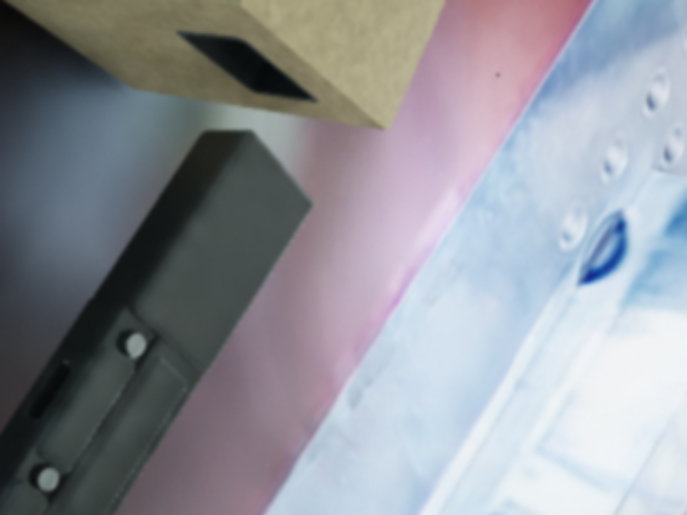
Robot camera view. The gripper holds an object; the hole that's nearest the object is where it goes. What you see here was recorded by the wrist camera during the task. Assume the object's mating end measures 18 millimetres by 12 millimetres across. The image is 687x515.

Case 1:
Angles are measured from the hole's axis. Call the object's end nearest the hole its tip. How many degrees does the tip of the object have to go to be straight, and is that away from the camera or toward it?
12°, toward the camera
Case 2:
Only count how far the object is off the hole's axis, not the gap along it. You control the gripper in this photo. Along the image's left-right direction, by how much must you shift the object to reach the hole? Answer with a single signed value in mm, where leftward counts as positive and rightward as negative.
+7.6 mm
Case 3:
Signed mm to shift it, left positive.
7.6 mm
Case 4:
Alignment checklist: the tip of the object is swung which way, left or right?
right
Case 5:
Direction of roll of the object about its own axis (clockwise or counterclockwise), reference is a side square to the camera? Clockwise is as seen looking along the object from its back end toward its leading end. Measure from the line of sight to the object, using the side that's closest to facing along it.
Clockwise
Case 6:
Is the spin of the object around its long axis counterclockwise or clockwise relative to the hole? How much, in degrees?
Counterclockwise, 10°
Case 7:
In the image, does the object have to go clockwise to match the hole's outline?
Yes.
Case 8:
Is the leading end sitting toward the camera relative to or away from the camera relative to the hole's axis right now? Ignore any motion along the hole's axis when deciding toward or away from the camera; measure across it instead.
Away
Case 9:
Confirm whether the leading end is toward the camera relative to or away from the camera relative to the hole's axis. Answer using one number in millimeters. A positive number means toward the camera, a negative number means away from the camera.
-4.9
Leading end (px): (261, 164)
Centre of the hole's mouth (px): (248, 67)
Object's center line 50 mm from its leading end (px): (86, 434)
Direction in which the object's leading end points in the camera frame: [0.54, -0.83, 0.14]
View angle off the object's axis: 66°
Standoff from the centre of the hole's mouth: 11.4 mm
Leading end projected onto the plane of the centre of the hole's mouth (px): (291, 95)
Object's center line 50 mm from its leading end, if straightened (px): (133, 463)
